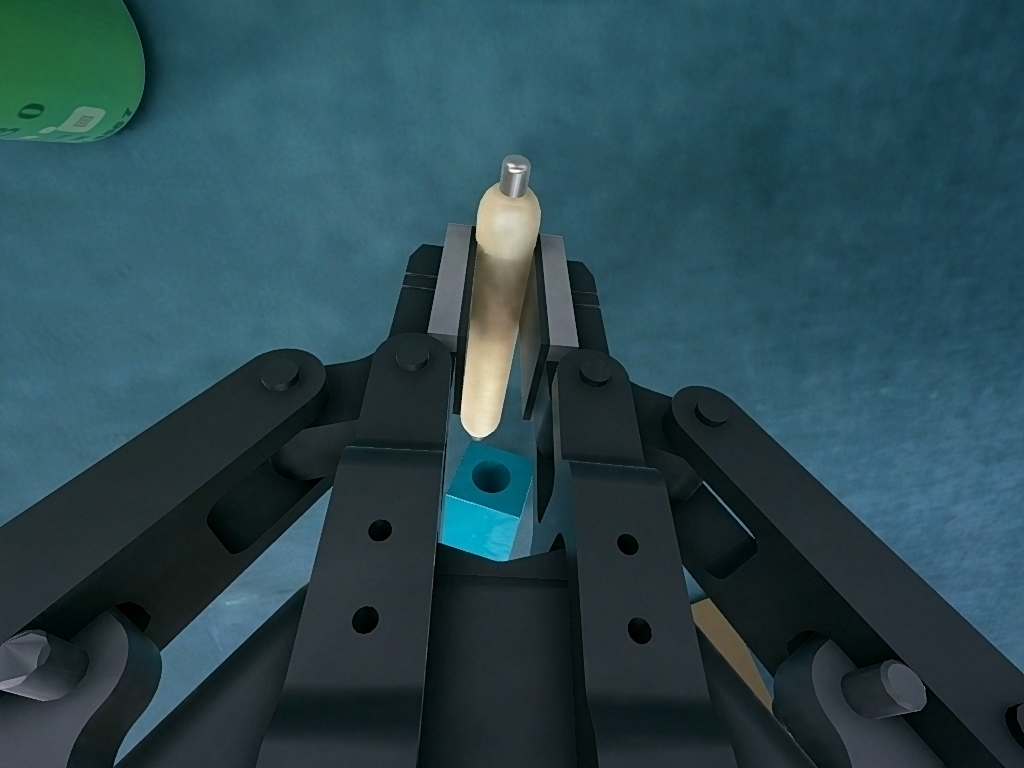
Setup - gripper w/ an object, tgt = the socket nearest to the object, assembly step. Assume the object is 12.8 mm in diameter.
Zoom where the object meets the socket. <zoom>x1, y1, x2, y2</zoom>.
<zoom>370, 300, 610, 540</zoom>
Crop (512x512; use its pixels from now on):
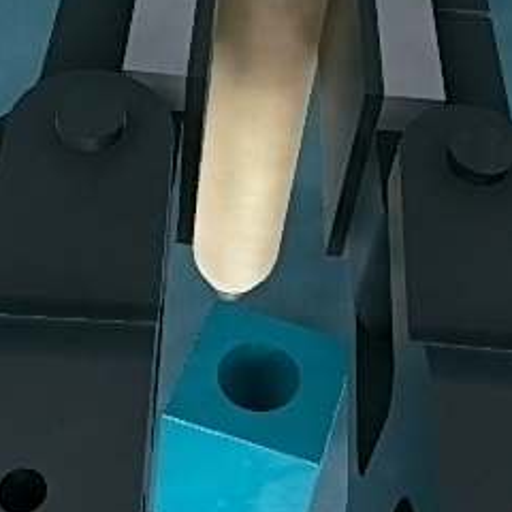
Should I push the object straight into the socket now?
No. Tilt the object's rear end 9 degrees away from the camera, pivoting on its leading end. Shift the object 7.0 mm right and 1.4 mm towards the camera. Then slide it straight in.
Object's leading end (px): [229, 293]
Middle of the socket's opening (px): [258, 375]
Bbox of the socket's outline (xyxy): [217, 342, 300, 411]
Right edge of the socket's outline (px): [300, 382]
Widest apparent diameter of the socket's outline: 83 px
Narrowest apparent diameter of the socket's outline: 69 px
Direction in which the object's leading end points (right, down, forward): [-0.13, 0.60, 0.79]
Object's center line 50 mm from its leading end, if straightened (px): [264, 41]
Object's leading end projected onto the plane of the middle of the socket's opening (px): [219, 363]
